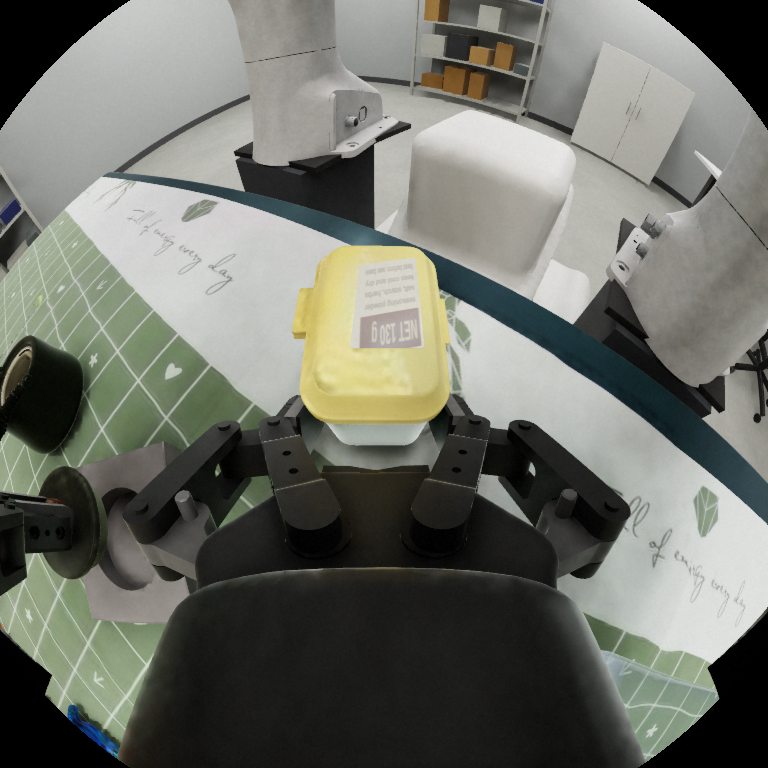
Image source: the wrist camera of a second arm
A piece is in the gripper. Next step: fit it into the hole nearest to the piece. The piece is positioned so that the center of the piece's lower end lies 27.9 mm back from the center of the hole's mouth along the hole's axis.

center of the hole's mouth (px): (122, 538)
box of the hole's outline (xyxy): [91, 487, 160, 590]
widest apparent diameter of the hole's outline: 104 px
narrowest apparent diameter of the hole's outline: 67 px
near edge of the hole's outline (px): (159, 541)
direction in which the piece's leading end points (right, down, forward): [-0.06, 0.43, 0.90]
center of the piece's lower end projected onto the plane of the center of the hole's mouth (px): (112, 528)
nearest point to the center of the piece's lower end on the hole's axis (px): (89, 536)
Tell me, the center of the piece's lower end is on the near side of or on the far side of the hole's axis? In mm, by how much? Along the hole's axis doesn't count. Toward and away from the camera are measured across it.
8.4 mm to the far side
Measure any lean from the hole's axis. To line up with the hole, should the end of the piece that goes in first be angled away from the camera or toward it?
toward
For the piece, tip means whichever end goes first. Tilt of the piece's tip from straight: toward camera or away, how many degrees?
Away, 2°
